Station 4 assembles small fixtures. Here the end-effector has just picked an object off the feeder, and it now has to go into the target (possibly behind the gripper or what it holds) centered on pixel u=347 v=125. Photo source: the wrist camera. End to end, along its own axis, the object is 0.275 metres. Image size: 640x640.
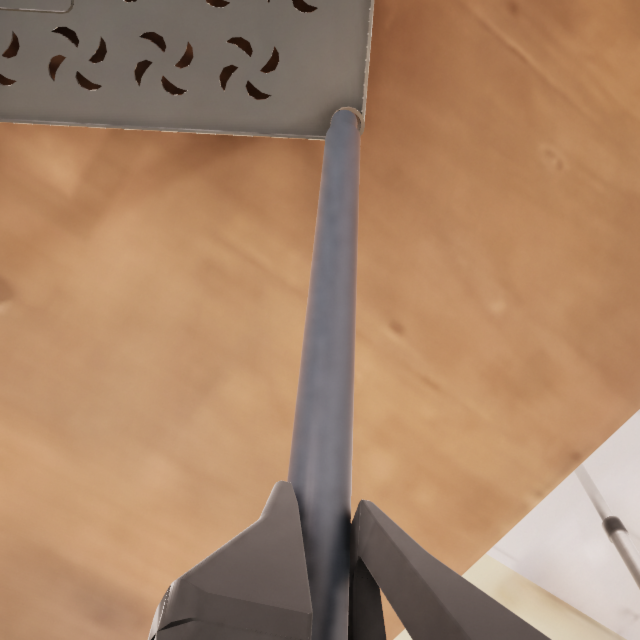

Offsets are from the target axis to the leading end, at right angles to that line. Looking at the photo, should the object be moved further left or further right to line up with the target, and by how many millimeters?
Further right, 2.0 mm

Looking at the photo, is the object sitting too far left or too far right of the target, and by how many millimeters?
Too far left, 2.0 mm

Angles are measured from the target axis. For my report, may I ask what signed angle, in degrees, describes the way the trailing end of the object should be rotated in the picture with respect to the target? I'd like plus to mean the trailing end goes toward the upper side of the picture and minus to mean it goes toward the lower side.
+13°

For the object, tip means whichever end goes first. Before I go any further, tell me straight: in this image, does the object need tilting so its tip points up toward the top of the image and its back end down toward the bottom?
No

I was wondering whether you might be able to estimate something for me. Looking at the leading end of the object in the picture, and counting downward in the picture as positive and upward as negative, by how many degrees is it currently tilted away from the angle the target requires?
-13°

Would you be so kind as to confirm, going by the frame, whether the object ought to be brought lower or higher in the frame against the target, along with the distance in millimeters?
Lower, 2.4 mm

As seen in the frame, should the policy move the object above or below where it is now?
Below

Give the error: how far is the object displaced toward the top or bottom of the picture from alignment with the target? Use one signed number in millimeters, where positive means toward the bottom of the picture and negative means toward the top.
-2.4 mm

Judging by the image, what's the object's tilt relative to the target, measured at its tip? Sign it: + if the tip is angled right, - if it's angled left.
4°
